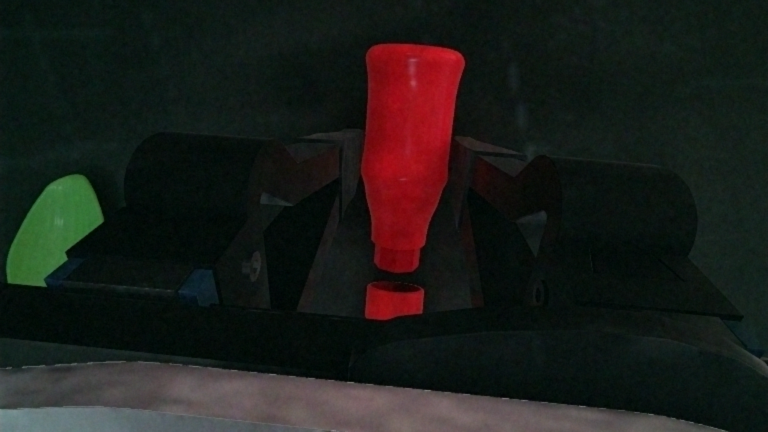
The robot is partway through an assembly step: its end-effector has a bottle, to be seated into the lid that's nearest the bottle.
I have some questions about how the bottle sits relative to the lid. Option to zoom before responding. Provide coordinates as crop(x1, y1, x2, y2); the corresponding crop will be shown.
crop(270, 90, 480, 300)
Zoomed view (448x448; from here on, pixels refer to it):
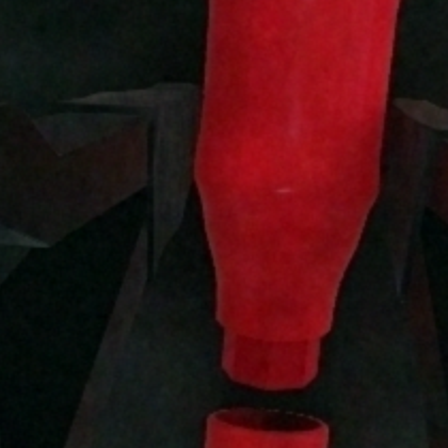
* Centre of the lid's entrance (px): (268, 419)
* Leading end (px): (269, 370)
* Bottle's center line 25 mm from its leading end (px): (282, 226)
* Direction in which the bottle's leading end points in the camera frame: [-0.08, 0.95, 0.29]
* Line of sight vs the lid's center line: 79°
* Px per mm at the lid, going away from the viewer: 1.2
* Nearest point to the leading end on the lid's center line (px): (272, 371)
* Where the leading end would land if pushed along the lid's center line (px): (265, 419)
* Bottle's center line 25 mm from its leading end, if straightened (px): (281, 222)

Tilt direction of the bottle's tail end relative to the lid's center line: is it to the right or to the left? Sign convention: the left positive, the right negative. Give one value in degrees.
-1

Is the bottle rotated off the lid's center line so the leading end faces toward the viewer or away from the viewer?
Away

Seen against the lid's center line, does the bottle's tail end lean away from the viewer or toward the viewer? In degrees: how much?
15° toward

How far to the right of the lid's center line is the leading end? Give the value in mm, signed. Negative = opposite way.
-0.5
